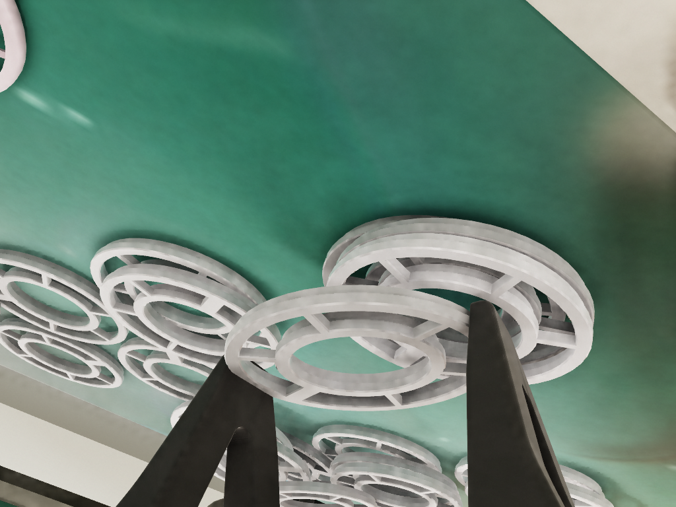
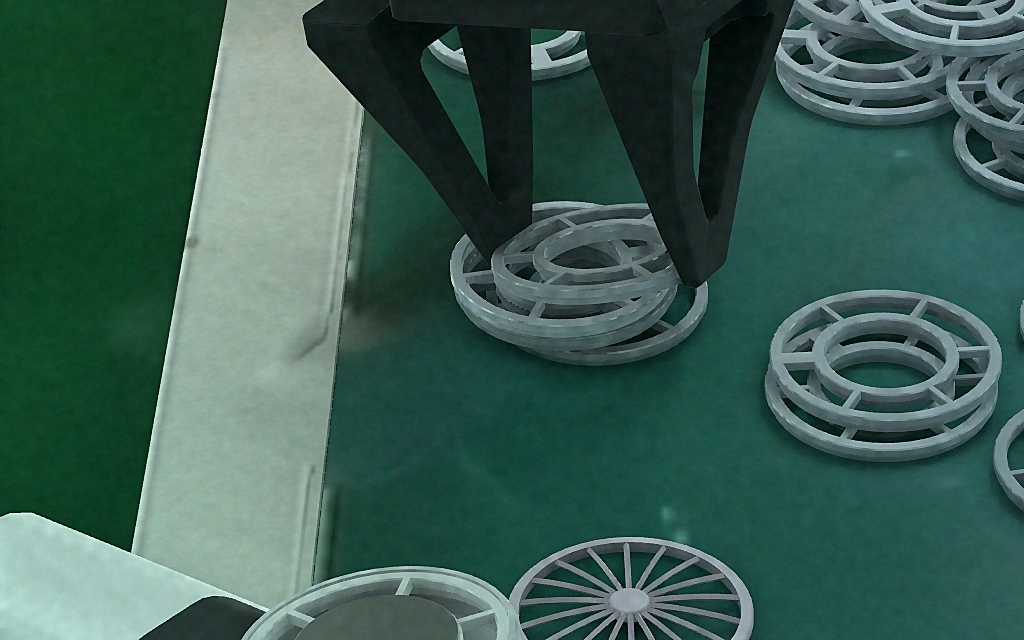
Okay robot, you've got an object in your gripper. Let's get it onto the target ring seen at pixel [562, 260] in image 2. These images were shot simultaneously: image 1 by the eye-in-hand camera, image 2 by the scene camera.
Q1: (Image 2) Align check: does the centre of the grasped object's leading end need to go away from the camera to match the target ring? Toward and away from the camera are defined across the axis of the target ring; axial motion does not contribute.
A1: yes
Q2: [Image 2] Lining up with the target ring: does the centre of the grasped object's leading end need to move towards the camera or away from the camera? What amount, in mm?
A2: 13 mm away
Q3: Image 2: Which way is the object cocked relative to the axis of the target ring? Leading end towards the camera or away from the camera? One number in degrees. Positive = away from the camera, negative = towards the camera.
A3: -12
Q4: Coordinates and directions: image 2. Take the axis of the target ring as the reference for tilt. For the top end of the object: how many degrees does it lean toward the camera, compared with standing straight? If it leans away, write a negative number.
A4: -12°
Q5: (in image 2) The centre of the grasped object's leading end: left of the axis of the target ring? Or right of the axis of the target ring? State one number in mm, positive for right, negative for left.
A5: 10
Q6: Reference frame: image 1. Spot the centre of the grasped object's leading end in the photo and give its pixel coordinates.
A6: (359, 346)
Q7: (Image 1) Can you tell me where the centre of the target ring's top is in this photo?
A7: (450, 328)
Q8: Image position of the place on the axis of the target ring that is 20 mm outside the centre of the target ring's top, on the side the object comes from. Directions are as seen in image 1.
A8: (432, 424)
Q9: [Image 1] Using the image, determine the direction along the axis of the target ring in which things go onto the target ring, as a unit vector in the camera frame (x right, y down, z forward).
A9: [0.26, -0.81, 0.53]
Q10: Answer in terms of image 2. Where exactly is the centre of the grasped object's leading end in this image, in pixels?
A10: (606, 263)
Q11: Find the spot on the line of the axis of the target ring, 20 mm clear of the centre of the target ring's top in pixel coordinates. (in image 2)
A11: (560, 188)
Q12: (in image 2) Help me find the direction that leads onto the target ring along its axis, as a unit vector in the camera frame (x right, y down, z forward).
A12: [0.03, 0.83, 0.56]
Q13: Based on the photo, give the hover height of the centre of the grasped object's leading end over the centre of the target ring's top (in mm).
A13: 8
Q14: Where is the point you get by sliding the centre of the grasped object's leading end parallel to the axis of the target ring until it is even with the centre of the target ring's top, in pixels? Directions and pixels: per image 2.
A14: (607, 291)
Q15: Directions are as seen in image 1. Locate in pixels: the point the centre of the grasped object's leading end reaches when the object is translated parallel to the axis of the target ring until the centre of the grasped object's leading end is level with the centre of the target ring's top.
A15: (368, 313)
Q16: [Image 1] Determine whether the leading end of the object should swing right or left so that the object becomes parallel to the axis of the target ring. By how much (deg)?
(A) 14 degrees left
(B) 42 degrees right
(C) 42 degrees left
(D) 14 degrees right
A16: D
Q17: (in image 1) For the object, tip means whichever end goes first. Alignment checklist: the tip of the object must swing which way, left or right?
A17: right
